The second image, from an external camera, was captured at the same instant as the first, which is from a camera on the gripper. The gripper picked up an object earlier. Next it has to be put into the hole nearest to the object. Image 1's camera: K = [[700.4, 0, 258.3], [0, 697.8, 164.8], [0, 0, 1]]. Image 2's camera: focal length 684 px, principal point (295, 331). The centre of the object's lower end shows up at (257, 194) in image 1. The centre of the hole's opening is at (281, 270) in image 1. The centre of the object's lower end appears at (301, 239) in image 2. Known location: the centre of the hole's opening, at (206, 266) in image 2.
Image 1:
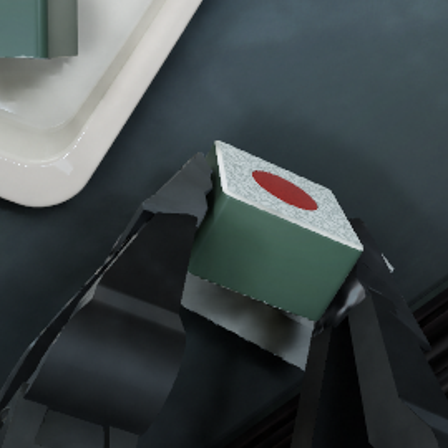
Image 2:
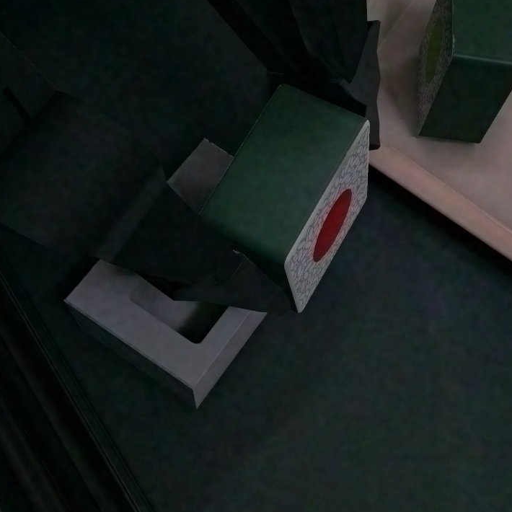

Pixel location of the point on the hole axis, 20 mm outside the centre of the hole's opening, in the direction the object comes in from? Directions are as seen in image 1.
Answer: (288, 295)
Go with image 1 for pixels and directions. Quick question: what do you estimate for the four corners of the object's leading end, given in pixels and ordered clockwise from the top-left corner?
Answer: (215, 136), (331, 189), (296, 247), (182, 199)
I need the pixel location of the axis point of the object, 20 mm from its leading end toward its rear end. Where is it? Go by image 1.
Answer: (267, 227)
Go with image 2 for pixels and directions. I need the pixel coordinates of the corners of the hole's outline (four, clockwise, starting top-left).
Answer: (214, 191), (282, 236), (198, 346), (126, 297)
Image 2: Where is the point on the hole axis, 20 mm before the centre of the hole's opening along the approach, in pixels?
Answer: (204, 232)
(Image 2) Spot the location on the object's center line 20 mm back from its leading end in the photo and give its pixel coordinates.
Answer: (291, 206)
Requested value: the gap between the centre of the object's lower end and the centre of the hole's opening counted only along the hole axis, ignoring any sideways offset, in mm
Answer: 6
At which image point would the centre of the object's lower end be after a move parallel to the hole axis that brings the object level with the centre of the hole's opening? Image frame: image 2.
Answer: (299, 248)
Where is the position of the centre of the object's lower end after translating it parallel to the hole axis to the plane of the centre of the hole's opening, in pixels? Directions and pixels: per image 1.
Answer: (256, 189)
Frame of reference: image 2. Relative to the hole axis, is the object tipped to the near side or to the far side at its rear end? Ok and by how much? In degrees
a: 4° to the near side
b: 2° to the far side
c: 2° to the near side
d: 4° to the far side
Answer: a
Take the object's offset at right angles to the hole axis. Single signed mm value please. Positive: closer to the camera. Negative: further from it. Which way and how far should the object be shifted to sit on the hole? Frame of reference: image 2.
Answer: 8
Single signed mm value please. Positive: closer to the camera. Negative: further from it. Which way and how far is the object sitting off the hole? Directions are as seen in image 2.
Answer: -8
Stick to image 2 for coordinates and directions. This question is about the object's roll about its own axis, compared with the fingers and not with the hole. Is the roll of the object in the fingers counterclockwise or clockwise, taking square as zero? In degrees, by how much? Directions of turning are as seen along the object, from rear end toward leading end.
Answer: 3° counterclockwise
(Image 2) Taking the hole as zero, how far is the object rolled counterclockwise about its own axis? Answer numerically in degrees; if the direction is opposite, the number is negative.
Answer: 4
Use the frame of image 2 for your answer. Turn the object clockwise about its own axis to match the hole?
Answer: Yes
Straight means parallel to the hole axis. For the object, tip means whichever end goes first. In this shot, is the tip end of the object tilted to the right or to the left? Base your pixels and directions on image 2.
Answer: It's tilted to the right.
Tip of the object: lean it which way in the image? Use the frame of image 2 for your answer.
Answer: Left
